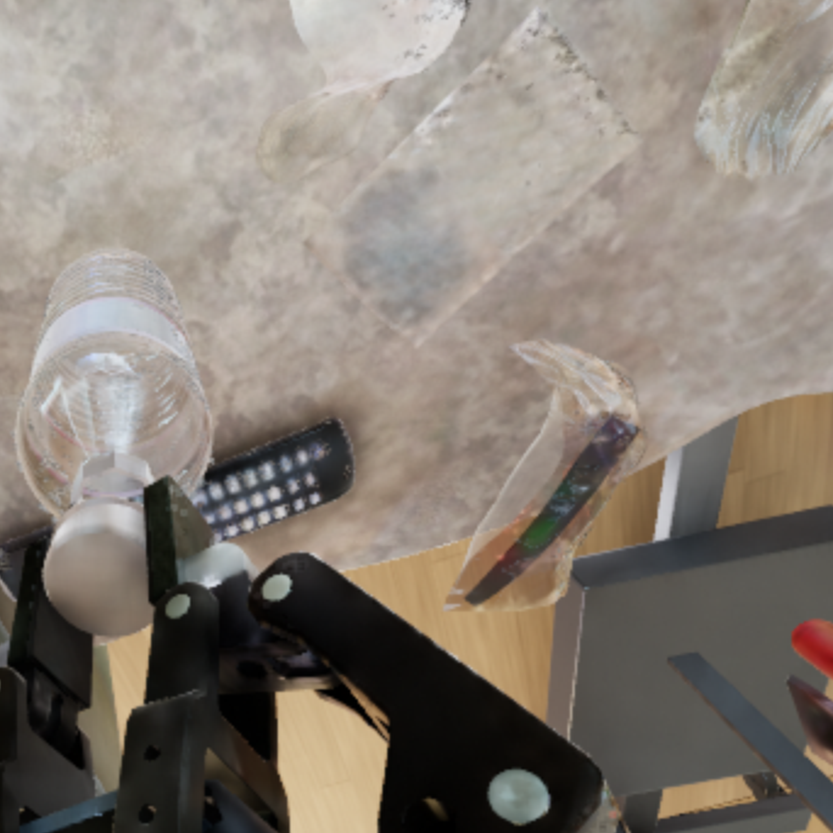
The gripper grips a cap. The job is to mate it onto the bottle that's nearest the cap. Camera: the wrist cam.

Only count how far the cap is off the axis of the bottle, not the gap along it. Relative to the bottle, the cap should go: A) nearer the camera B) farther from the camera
B

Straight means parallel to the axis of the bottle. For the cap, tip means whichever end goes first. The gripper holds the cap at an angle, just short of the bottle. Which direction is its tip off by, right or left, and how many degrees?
Right, 13 degrees

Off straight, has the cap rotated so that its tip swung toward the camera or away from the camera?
Away from the camera

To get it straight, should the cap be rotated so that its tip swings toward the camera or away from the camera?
Toward the camera
